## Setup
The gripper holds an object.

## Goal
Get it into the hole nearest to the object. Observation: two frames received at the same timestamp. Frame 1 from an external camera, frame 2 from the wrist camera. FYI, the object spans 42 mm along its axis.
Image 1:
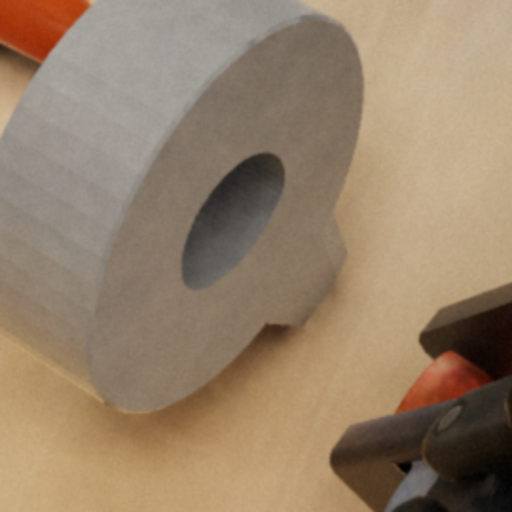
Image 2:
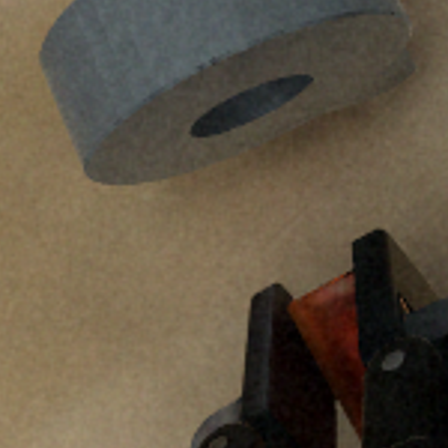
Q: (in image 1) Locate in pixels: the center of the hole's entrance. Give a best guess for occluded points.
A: (234, 220)
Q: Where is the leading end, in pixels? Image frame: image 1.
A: (414, 403)
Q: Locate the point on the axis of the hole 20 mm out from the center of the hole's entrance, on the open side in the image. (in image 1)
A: (347, 285)
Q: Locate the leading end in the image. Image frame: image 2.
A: (332, 280)
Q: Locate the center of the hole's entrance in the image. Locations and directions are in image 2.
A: (251, 105)
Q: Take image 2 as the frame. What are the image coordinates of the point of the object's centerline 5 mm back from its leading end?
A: (344, 303)
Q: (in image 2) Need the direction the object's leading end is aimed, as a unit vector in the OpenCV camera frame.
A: [-0.47, -0.88, -0.03]
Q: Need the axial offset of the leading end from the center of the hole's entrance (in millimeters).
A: 33 mm
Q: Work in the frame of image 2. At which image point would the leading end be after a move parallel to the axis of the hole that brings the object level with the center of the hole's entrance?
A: (259, 123)
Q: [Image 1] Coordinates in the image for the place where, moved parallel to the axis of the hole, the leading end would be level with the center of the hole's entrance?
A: (226, 291)
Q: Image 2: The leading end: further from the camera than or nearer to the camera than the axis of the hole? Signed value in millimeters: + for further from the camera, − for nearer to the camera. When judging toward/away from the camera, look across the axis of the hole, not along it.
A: 14
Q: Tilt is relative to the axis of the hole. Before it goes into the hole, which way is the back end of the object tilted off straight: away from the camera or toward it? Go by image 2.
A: The back end is tilted 7° away from the camera.
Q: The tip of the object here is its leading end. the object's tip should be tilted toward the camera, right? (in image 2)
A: no
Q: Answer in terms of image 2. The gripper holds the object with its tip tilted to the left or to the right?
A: The tip is tilted to the left.
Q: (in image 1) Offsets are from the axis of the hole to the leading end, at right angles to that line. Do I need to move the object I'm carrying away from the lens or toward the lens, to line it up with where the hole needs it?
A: I need to move it toward the lens.
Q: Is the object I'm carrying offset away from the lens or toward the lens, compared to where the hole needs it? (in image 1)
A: It's offset away from the lens.
